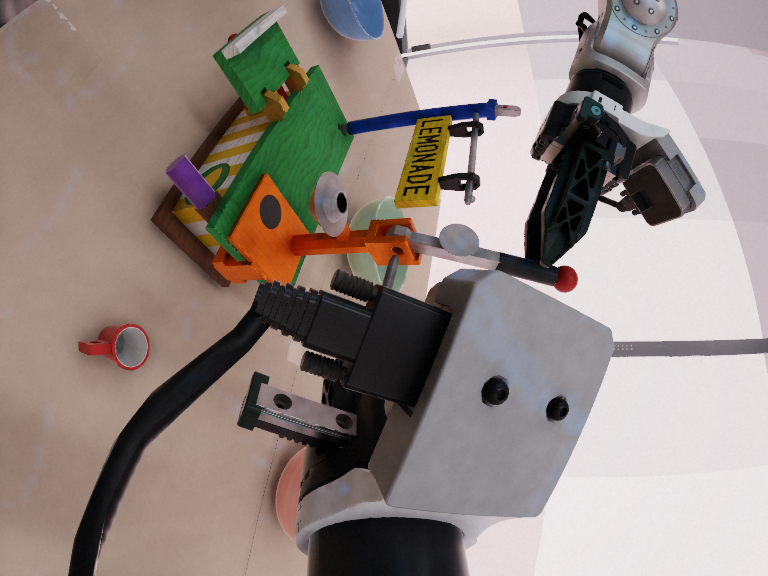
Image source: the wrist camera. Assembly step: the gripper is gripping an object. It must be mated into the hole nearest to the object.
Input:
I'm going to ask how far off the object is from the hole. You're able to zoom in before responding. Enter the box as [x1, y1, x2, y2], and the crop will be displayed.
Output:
[350, 230, 450, 330]
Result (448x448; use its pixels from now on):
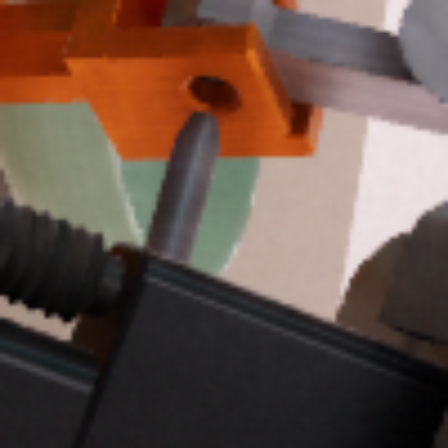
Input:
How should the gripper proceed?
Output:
Tilt the object's tail end 6° nearer to the camera, pivoting on its leading end. Then slide it straight in.
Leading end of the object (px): [204, 117]
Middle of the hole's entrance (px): [212, 95]
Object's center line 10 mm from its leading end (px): [186, 185]
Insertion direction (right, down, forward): [0.22, -0.85, 0.48]
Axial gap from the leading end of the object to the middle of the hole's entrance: 3.7 mm
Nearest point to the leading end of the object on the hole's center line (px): [206, 117]
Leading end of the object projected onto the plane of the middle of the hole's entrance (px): [210, 95]
